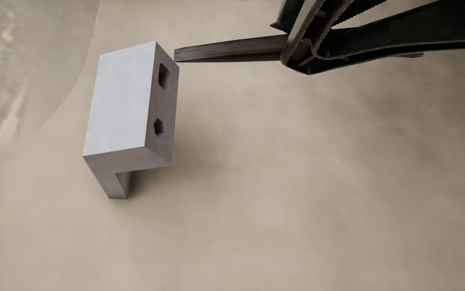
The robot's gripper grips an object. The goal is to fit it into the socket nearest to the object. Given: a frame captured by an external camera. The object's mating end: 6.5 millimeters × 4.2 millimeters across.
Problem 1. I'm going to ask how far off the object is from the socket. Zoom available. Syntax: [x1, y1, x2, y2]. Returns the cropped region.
[90, 0, 240, 150]
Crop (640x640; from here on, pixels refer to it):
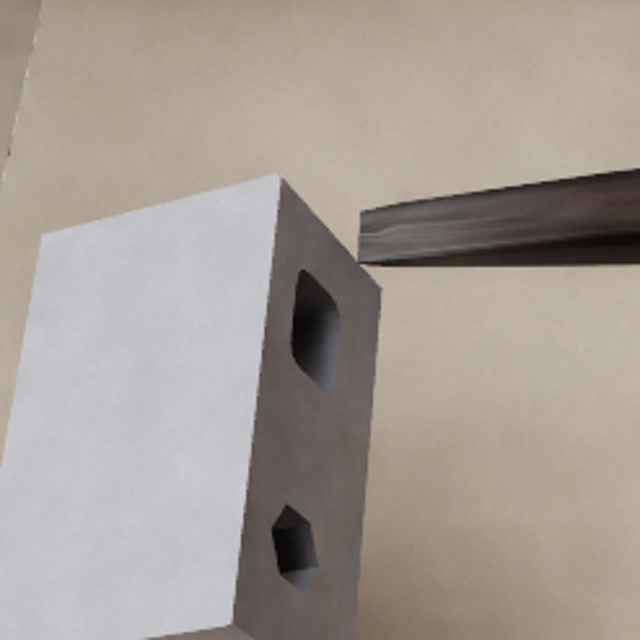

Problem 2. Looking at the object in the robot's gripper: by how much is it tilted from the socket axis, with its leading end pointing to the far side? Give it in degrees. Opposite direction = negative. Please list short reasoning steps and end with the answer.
If it were straight, the object would be seen about 64° from end-on
It's seen about 75° from end-on
Its rear end leans 75 - 64 = 11° to the far side, so its leading end points to the near side
Final answer: -11

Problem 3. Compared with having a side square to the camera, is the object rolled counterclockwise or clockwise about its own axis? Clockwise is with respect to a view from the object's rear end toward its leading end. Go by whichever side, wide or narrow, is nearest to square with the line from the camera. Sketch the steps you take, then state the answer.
Across its leading end, its midline runs from (358, 265) to (361, 210)
Square to the camera, that would run from (362, 269) to (356, 206)
So it's rolled about 31° clockwise
Final answer: clockwise

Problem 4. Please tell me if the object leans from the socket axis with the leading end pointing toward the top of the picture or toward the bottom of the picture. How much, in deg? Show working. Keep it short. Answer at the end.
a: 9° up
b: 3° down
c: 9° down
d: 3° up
Leading end at (359, 238)
20 mm back along its center line: (583, 221)
If it were straight, that would be at (568, 187)
The difference has a component of 35.8 px toward the bottom of the picture
At about 12.03 px/mm, that's 35.8 / 12.03 = 3.0 mm
Its rear end leans asin(3.0 / 20) = 9° that way, so its leading end points toward the top of the picture
Final answer: a

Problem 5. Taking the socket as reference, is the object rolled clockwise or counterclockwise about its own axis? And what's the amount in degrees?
6° counterclockwise
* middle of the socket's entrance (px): (316, 331)
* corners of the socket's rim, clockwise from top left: (298, 261), (342, 307), (333, 400), (288, 357)
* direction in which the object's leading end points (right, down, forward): [-0.99, 0.04, 0.14]
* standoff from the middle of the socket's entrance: 6.4 mm
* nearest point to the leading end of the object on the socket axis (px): (378, 317)
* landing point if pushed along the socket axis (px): (296, 253)
